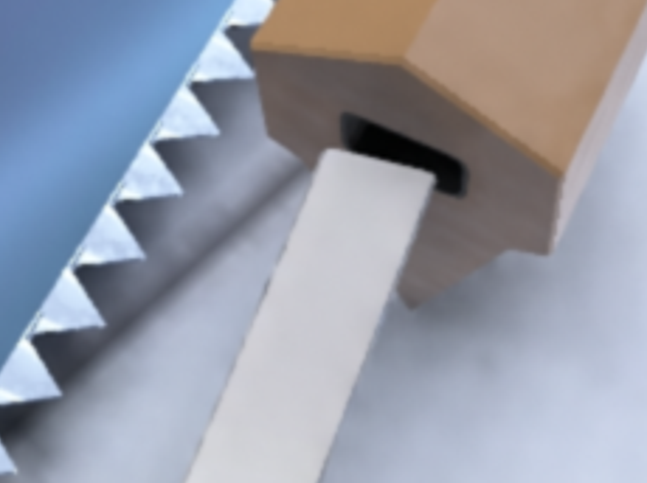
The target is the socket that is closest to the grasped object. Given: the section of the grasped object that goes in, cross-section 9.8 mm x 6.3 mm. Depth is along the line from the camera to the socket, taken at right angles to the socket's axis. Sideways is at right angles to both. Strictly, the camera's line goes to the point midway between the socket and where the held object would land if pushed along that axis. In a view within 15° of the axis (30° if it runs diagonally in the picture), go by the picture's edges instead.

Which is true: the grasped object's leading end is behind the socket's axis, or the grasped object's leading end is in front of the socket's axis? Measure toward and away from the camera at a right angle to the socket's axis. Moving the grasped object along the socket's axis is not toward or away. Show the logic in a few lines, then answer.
Leading end at (379, 167), socket at (404, 156)
Gap along the axis ≈ 4.5 mm
Pushed straight in, it lands at (404, 124)
Its miss has a component of 28.0 px toward the viewer
Scale that way ≈ 4.49 px/mm
Offset = 28.0 / 4.49 = 6.2 mm
=> in front
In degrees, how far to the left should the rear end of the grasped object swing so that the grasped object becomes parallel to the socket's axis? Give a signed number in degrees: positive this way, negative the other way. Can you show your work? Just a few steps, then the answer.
Leading end at (379, 167)
20 mm back along its center line: (289, 395)
If it were straight, that would be at (259, 381)
The difference has a component of 32.4 px to the right
At about 12.87 px/mm, that's 32.4 / 12.87 = 2.5 mm
Its rear end leans asin(2.5 / 20) = 7° that way, so its leading end points to the left
=> +7
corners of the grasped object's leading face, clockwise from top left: (327, 134), (438, 174), (430, 199), (323, 161)
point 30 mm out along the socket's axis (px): (230, 470)
